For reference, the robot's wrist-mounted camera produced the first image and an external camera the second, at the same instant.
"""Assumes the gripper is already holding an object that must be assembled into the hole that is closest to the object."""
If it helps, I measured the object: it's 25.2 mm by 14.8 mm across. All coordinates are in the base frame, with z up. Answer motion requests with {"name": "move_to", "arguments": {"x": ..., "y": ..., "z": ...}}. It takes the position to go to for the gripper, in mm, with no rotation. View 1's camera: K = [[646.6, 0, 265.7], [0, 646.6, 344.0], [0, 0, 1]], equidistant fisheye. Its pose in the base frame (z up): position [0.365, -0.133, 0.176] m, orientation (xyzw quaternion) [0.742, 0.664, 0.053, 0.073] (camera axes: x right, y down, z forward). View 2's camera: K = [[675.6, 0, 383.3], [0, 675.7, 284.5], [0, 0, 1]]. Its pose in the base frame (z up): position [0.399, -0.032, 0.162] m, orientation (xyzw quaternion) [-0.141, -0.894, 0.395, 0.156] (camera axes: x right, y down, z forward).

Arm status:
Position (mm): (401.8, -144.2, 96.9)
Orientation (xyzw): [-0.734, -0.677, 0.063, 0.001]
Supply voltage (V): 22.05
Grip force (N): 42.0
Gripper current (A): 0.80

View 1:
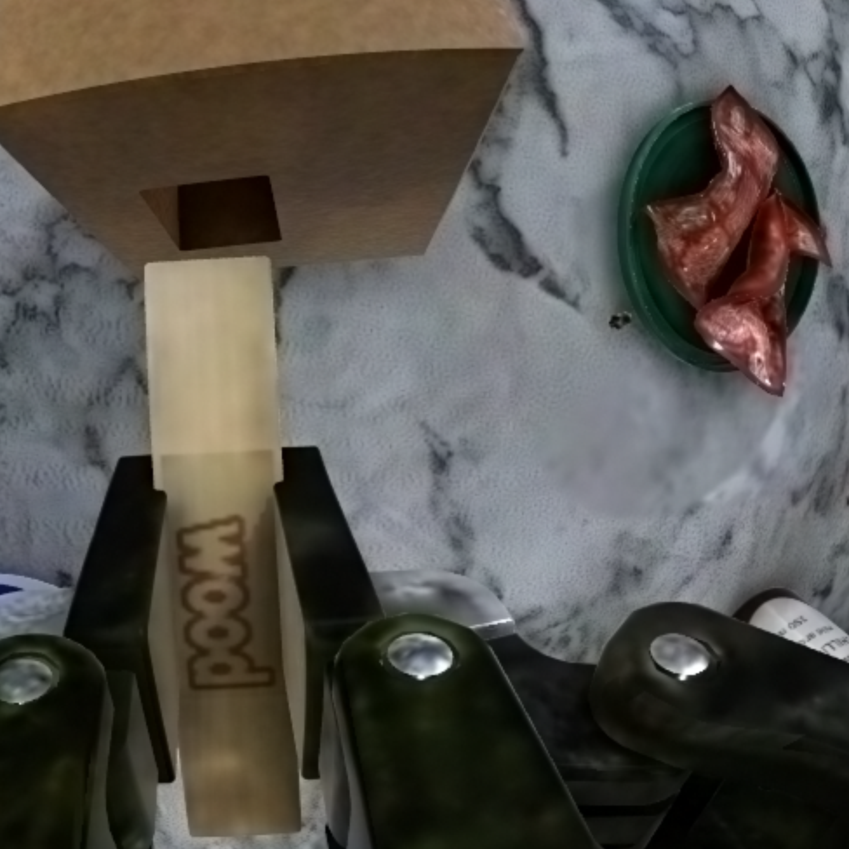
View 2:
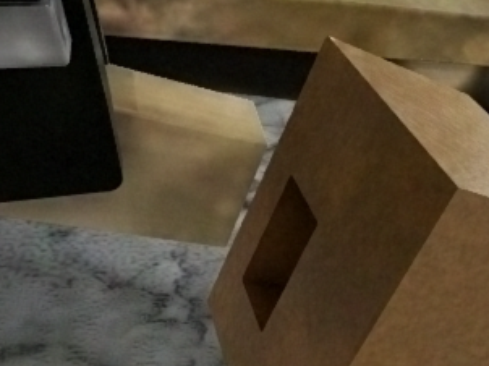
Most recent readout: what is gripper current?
0.80 A
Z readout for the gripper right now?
96.9
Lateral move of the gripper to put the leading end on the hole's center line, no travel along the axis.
{"name": "move_to", "arguments": {"x": 407.3, "y": -144.5, "z": 81.7}}
